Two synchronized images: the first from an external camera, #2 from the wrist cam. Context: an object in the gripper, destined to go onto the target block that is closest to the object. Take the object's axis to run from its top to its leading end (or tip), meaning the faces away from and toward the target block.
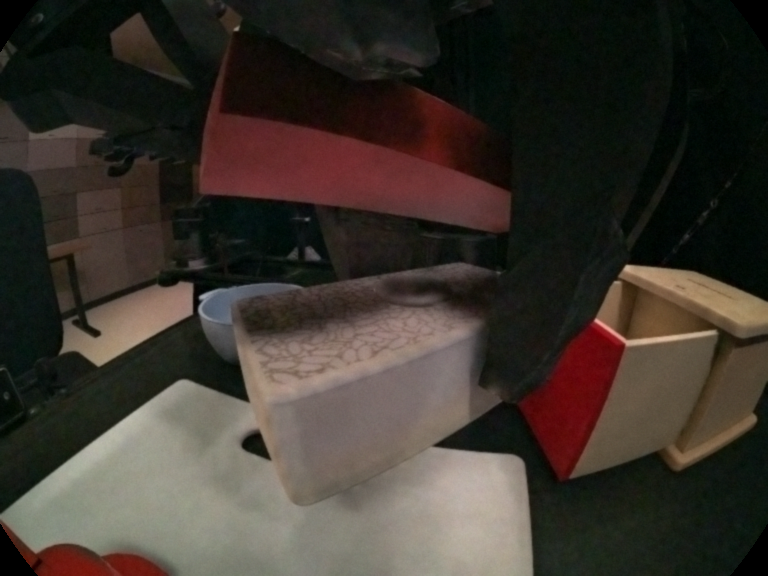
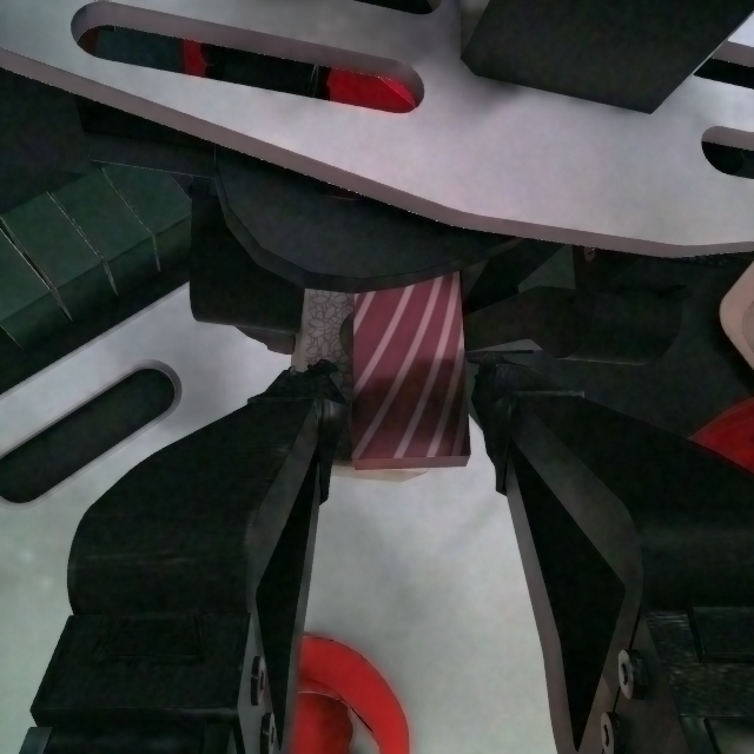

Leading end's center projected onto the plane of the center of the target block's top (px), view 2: (390, 340)
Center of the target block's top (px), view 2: (370, 334)
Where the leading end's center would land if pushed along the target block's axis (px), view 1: (428, 291)
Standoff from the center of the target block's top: 16.9 mm
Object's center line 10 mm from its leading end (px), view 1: (429, 149)
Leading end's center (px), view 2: (407, 319)
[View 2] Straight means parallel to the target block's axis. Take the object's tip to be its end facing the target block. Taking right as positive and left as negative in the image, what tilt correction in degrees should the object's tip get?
-15°
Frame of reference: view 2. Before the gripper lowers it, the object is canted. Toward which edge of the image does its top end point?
Left
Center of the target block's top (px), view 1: (414, 283)
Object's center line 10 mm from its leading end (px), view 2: (408, 298)
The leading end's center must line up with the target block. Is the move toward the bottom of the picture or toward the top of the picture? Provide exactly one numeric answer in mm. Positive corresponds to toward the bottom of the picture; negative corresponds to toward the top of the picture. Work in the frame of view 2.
-1.3
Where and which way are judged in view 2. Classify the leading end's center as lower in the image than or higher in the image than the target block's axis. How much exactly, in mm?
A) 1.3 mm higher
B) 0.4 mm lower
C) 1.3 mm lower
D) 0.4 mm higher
C
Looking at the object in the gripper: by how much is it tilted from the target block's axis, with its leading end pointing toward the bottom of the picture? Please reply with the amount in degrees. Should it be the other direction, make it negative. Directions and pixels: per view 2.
8
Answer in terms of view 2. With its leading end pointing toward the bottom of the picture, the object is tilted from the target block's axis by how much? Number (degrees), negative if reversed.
8
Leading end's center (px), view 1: (432, 199)
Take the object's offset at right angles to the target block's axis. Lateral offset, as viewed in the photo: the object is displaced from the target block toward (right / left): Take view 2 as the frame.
Right
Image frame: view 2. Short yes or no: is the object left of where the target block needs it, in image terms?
No
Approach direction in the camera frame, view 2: [-0.23, 0.25, 0.94]
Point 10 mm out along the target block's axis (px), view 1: (416, 234)
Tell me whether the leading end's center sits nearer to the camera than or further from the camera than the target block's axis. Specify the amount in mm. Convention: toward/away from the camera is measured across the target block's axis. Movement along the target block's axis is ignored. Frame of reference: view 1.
4.9 mm nearer
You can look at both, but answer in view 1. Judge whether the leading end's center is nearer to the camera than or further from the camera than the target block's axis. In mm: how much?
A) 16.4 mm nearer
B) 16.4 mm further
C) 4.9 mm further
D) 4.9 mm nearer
D
